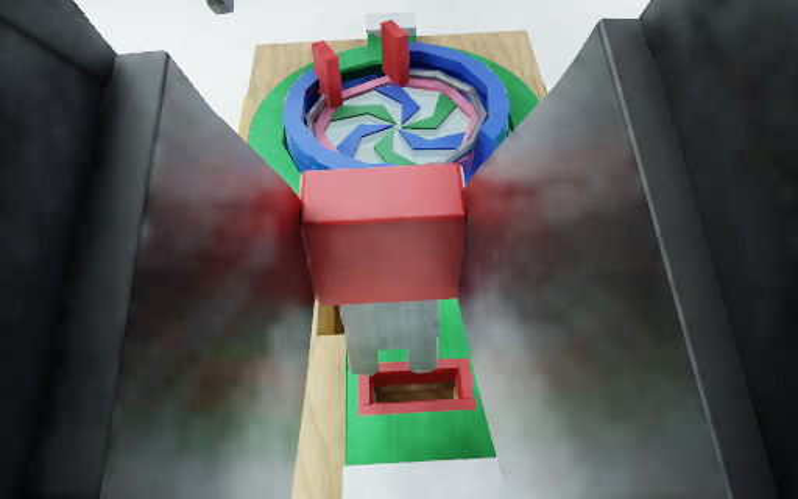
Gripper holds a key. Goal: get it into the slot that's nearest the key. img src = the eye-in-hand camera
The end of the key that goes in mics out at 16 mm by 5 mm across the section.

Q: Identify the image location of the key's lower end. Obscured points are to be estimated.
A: (393, 369)

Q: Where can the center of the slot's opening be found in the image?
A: (415, 386)

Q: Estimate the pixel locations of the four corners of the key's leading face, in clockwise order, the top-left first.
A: (356, 363), (431, 359), (432, 375), (356, 379)

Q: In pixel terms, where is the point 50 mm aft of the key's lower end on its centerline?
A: (383, 200)

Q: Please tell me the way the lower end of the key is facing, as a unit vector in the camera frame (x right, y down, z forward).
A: [0.02, 0.58, 0.81]

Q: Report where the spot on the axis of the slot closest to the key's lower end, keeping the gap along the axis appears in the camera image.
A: (414, 361)

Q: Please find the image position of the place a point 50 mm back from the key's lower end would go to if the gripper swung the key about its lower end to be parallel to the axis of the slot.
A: (379, 169)

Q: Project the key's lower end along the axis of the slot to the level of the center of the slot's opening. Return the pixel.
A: (395, 393)

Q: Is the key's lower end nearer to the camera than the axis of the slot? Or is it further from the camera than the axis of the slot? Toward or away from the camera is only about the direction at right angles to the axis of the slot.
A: nearer

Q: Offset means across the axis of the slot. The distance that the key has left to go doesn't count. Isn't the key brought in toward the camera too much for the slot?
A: Yes

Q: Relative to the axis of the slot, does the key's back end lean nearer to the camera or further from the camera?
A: nearer

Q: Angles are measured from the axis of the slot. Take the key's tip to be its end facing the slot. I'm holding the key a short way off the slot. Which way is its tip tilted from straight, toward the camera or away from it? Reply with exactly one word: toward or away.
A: away

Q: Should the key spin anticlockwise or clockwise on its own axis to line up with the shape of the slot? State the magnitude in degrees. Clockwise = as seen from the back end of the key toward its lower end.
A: 0°
